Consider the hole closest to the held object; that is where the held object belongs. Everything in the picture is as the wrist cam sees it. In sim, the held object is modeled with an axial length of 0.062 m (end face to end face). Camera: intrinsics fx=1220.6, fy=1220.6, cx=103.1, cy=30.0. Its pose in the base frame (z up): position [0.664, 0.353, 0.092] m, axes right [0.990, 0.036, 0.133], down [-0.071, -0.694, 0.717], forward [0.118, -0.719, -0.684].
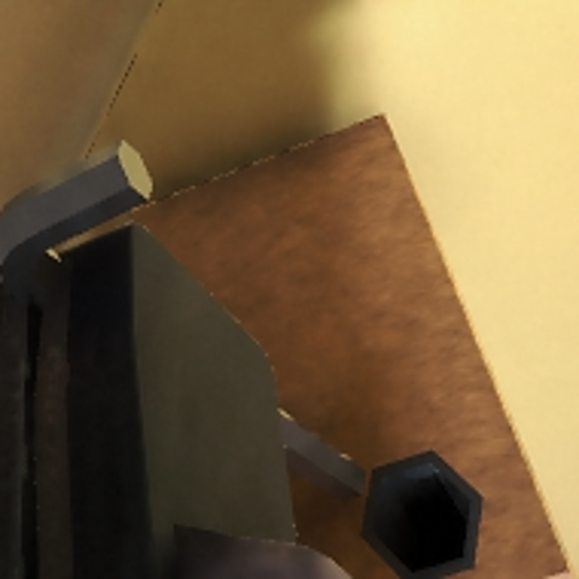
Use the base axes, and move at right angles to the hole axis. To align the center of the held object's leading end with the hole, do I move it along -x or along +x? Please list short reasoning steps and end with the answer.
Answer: Move right ≈ 6.5 mm, along [0.89, 0.43, 0.15]
Move down in the image ≈ 4.0 mm, along [-0.13, -0.06, 0.99]
x: 6.5 × 0.89 + 4.0 × -0.13 = 5.3 mm
Answer: +x
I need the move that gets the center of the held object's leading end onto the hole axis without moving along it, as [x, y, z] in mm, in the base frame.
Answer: [5.3, 2.6, 4.9]
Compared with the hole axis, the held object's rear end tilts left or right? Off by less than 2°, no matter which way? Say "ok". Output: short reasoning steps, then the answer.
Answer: Leading end at (346, 480)
50 mm back along its center line: (72, 296)
If it were straight, that would be at (168, 249)
The difference has a component of 101.8 px left
At about 12.81 px/mm, that's 101.8 / 12.81 = 7.9 mm
Its rear end leans asin(7.9 / 50) = 9° that way, so its leading end points right
Answer: Left
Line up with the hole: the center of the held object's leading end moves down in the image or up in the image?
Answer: Down
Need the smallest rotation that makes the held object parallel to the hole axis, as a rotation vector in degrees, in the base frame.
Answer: [-1, 0, -9]
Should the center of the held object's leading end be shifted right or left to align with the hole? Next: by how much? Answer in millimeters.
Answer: 6.5 mm right
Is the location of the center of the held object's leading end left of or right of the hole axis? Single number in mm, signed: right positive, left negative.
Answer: -6.5
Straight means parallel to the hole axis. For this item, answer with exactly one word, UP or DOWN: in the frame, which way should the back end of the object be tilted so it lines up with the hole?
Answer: UP
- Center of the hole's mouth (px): (421, 516)
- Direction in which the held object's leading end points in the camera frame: [0.54, 0.52, 0.66]
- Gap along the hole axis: 1.6 mm
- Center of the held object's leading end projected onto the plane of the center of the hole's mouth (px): (350, 485)
